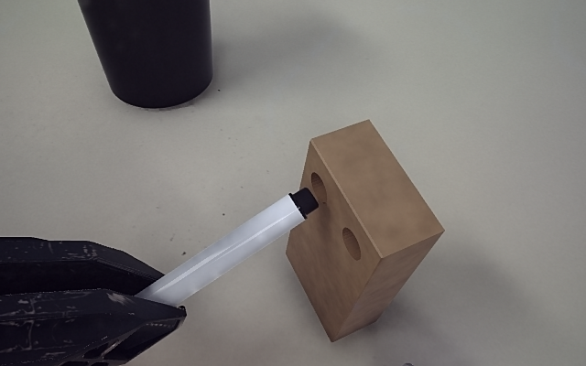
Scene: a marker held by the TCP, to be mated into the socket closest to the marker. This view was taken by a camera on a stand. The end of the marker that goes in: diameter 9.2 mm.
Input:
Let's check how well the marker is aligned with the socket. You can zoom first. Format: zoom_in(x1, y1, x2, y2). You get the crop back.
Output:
zoom_in(210, 100, 380, 270)
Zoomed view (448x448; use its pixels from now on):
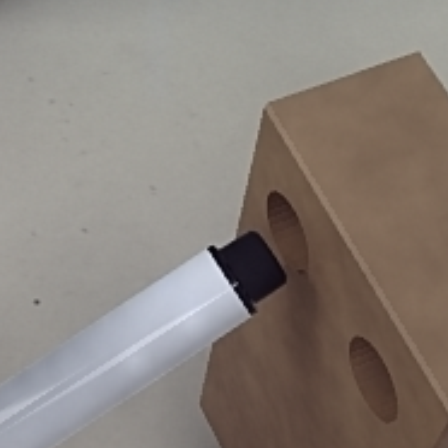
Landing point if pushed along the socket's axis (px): [302, 242]
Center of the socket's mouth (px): [287, 232]
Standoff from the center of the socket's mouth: 3.9 mm
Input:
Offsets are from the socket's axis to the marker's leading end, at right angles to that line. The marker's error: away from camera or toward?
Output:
Toward the camera.
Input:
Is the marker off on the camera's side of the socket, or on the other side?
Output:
the camera's side
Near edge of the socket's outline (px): [302, 226]
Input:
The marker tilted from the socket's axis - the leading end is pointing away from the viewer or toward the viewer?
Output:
Toward
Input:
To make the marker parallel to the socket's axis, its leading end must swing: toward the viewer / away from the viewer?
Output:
Away
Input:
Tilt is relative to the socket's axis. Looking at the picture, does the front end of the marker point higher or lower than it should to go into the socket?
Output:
higher
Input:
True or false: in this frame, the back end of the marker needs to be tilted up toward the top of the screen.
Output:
True
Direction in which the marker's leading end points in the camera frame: [0.83, -0.55, 0.01]
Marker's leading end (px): [272, 253]
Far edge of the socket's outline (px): [273, 238]
